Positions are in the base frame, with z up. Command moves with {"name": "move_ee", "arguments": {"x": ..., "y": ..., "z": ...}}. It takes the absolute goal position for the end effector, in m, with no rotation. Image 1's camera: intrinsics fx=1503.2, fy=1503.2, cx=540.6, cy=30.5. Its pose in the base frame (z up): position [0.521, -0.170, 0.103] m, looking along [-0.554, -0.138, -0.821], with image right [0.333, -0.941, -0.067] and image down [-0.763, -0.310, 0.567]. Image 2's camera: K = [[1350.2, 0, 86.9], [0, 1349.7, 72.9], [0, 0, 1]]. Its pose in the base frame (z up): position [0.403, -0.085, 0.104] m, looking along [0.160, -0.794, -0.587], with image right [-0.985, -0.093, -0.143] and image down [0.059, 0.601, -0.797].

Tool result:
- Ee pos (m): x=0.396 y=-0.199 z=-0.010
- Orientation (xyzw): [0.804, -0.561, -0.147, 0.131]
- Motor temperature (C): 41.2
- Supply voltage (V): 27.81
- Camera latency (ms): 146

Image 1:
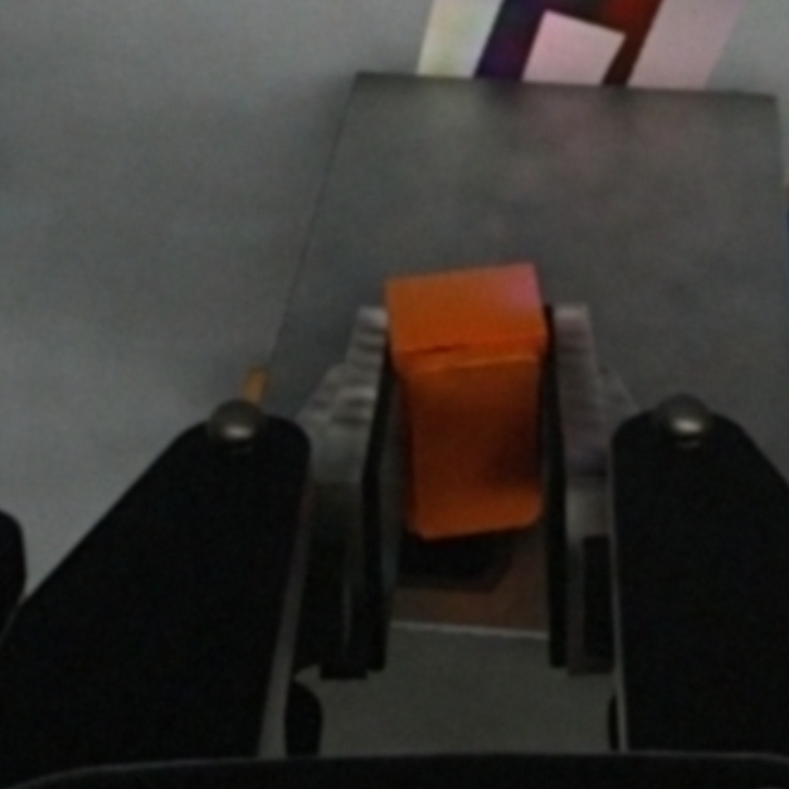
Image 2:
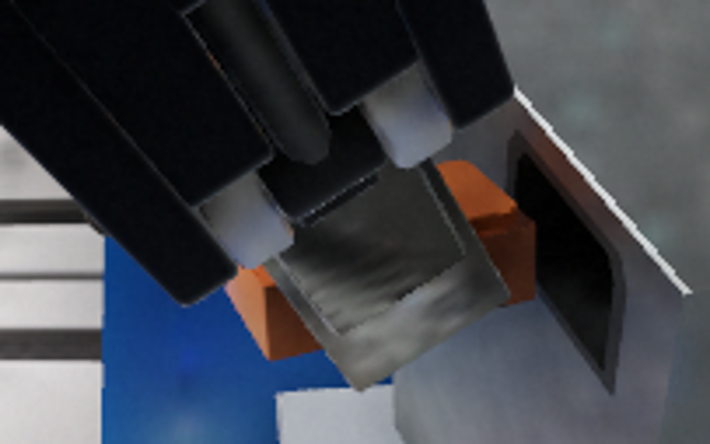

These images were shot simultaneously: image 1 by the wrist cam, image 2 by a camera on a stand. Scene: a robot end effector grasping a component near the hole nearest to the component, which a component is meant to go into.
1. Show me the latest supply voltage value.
27.81 V
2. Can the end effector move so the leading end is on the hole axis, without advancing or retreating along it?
{"name": "move_ee", "arguments": {"x": 0.394, "y": -0.192, "z": -0.009}}
